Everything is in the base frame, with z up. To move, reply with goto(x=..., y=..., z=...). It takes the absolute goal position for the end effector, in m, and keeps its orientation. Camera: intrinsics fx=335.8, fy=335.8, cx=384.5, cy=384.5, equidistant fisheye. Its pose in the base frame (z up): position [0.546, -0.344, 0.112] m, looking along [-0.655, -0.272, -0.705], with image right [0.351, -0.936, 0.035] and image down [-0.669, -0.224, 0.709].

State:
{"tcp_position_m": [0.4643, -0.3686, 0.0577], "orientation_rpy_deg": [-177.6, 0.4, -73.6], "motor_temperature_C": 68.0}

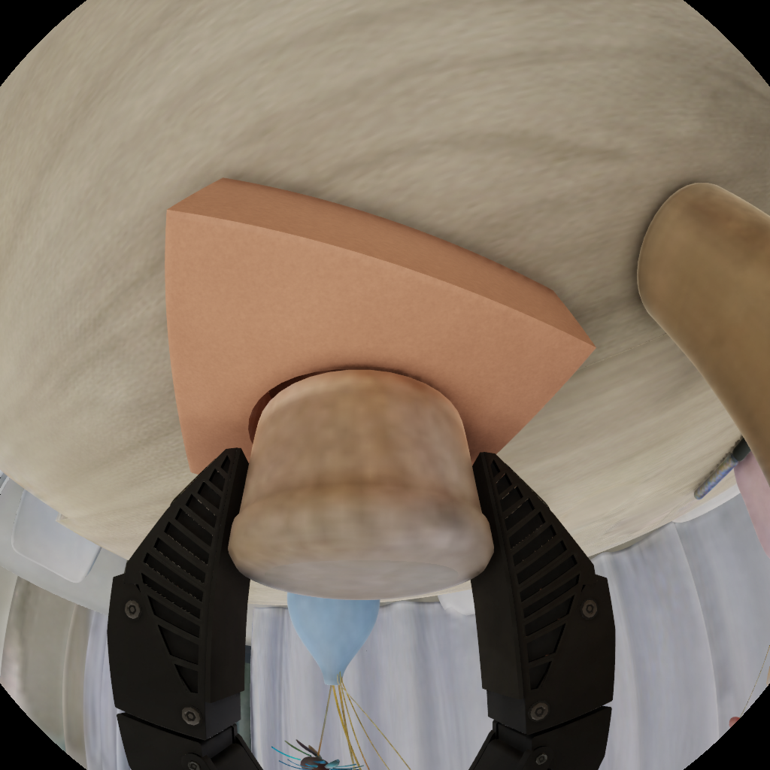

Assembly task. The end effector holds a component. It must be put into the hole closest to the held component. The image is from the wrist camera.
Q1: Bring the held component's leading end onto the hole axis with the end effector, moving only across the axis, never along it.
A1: goto(x=0.4597, y=-0.3665, z=0.0577)

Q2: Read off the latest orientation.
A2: [-177.6, 0.4, -73.6]
